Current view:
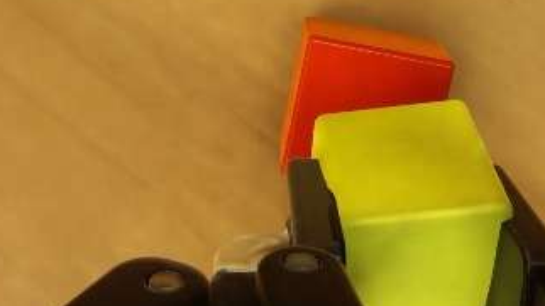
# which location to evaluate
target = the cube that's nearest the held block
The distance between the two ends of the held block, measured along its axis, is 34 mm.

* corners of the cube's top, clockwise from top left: (307,35), (457,62), (424,202), (279,176)
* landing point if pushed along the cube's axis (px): (370,135)
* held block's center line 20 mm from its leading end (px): (397,230)
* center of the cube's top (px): (367,120)
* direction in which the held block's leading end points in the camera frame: [-0.01, -0.47, 0.88]
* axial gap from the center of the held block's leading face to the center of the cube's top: 0.022 m
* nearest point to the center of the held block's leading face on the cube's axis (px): (377,150)
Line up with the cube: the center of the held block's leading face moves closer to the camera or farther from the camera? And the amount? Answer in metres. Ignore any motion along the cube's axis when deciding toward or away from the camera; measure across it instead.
0.004 m closer
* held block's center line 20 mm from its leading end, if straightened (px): (393,202)
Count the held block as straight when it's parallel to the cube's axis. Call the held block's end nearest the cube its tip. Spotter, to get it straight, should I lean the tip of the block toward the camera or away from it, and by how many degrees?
Away from the camera, 16°
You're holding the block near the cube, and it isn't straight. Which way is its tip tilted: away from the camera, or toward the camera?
toward
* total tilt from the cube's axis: 16°
